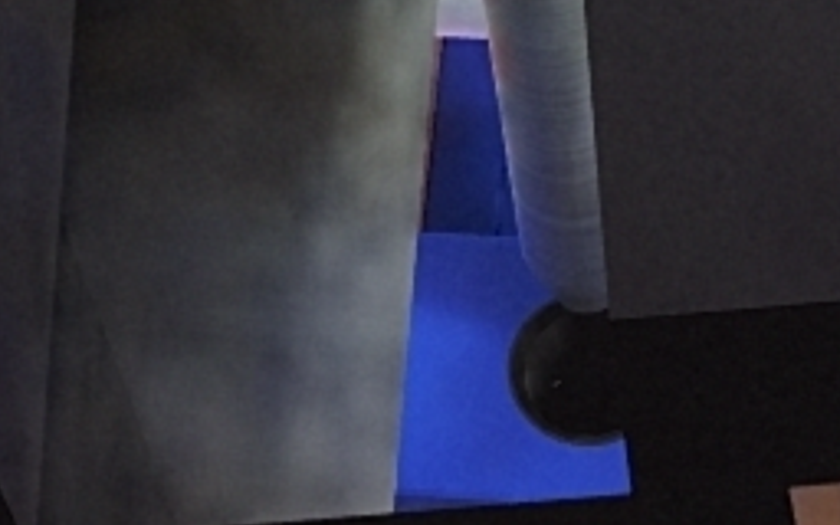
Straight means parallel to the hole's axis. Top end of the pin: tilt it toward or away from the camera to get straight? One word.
toward

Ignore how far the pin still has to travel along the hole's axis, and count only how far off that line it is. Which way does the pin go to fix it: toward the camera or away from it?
Toward the camera, 4.0 mm.
